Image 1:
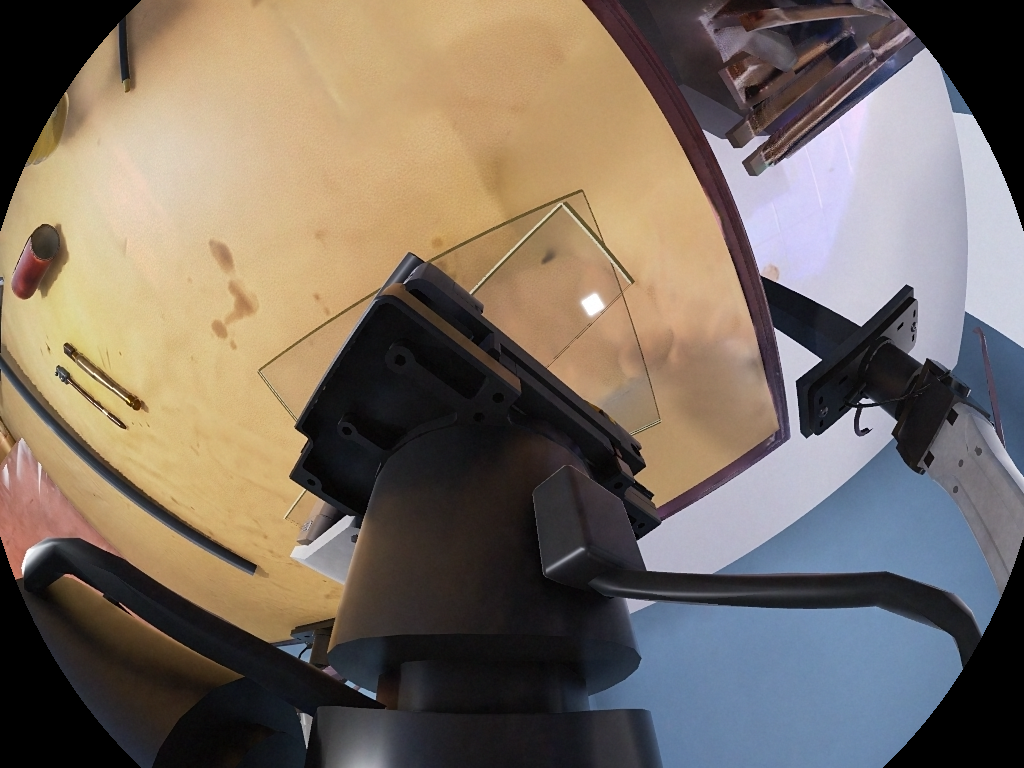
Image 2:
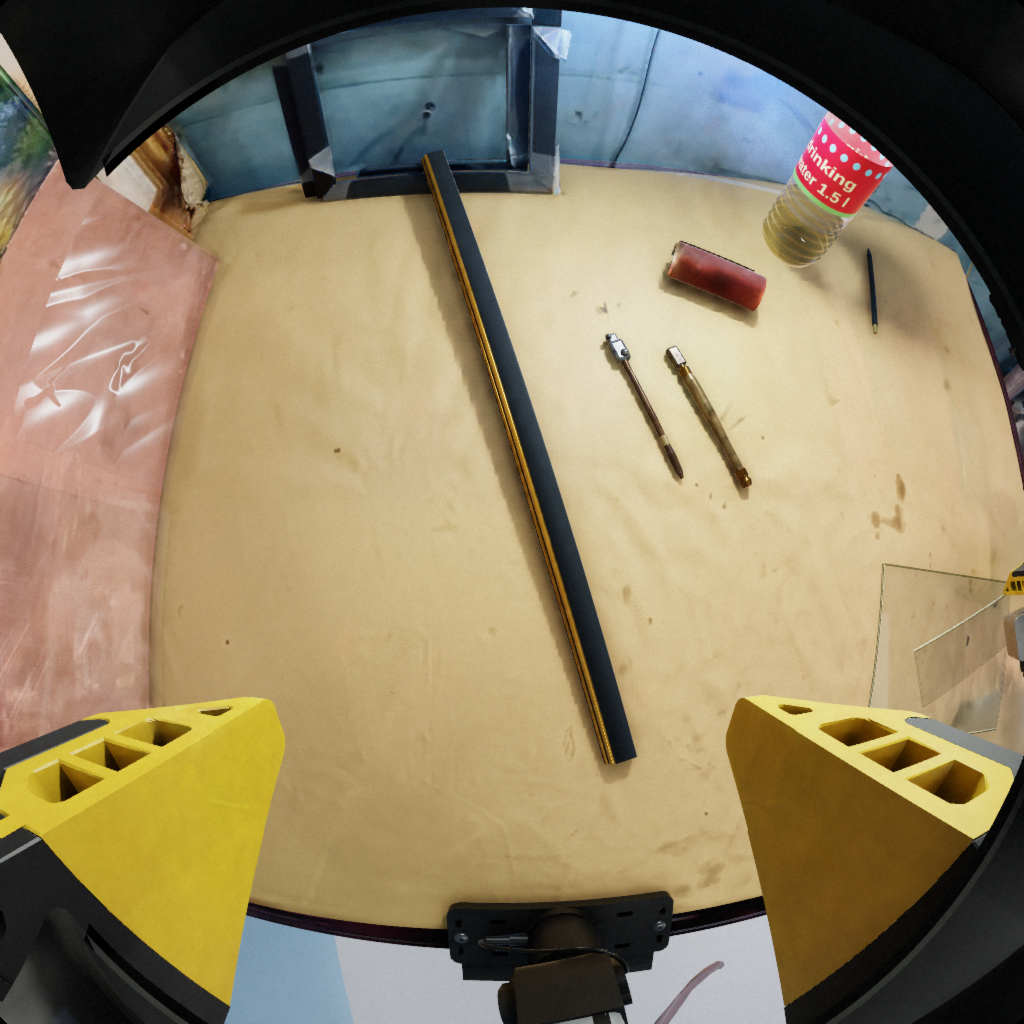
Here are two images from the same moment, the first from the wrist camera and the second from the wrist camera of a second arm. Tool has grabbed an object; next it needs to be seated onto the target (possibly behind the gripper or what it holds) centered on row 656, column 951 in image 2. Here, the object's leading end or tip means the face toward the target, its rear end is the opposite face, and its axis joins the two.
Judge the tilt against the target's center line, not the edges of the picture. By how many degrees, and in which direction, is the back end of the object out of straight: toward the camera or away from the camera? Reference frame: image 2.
2°, away from the camera
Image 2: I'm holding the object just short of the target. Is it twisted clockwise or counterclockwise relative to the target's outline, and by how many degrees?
Counterclockwise, 20 degrees.
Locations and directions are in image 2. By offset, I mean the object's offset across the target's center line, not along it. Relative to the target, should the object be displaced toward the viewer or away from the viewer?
Away from the viewer
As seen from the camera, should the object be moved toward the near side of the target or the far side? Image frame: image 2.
far
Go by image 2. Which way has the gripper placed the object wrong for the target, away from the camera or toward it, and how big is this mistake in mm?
Toward the camera, 8.3 mm.
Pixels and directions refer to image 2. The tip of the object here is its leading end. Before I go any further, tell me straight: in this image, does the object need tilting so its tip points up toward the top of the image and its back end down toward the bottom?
Yes
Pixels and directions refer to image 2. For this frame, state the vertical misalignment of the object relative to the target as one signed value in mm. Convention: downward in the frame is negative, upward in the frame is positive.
+25.9 mm
